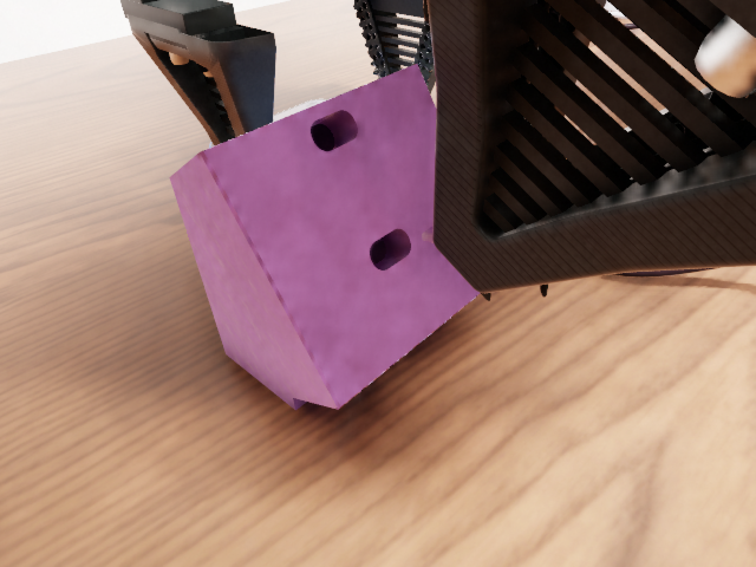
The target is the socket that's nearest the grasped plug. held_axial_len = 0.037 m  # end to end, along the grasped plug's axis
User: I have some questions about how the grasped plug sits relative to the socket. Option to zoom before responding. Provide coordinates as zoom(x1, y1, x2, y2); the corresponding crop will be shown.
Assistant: zoom(350, 180, 470, 300)
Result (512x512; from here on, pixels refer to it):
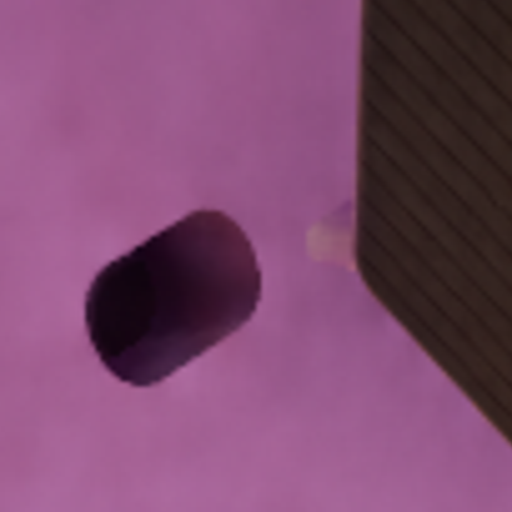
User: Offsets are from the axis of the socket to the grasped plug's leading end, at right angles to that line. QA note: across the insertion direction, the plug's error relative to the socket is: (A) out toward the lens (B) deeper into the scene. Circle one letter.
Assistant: B
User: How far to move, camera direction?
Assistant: 1 mm toward the camera.
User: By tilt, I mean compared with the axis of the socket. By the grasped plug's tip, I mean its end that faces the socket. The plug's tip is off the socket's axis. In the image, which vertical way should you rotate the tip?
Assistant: Down
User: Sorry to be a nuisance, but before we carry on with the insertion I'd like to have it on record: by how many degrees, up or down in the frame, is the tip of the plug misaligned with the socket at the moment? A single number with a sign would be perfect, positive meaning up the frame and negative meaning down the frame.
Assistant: +14°
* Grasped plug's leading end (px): (357, 215)
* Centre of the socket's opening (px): (175, 296)
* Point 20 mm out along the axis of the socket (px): (409, 253)
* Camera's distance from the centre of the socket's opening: 13.4 cm
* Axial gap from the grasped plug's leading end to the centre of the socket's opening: 15 mm
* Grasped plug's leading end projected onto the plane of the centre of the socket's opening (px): (184, 251)
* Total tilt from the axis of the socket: 15°
